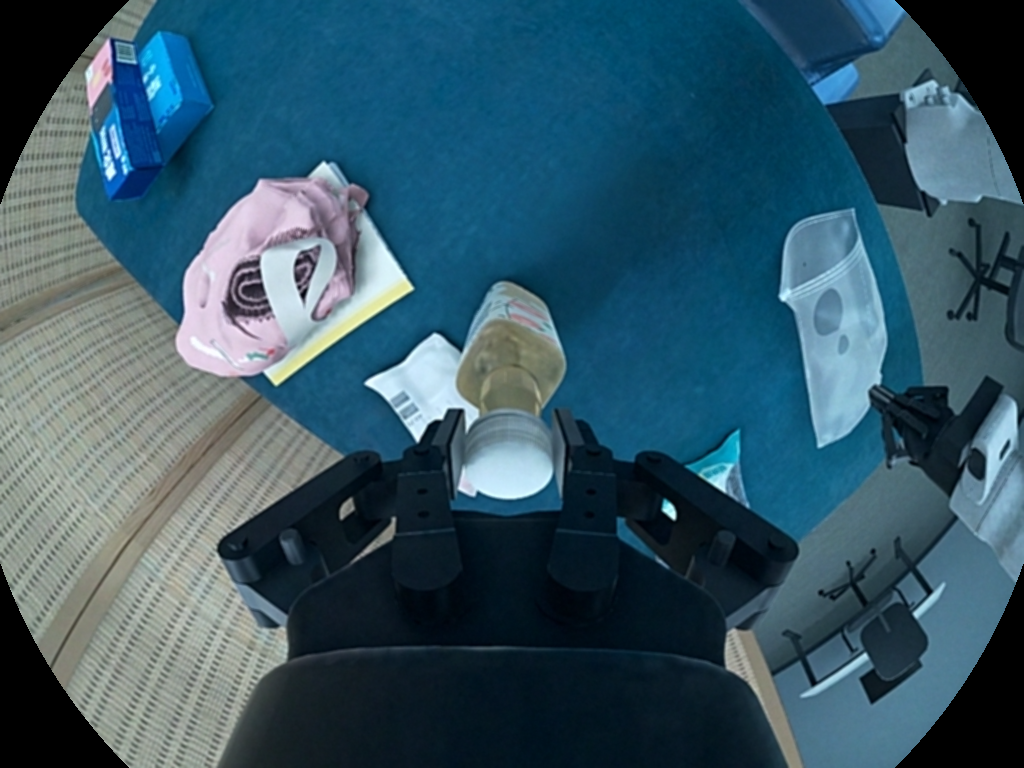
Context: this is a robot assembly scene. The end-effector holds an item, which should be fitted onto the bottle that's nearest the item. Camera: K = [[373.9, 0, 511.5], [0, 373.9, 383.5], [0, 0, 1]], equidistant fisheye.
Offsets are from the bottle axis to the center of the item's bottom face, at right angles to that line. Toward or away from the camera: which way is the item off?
Toward the camera

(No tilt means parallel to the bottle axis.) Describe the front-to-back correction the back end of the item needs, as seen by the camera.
Leaning toward the camera
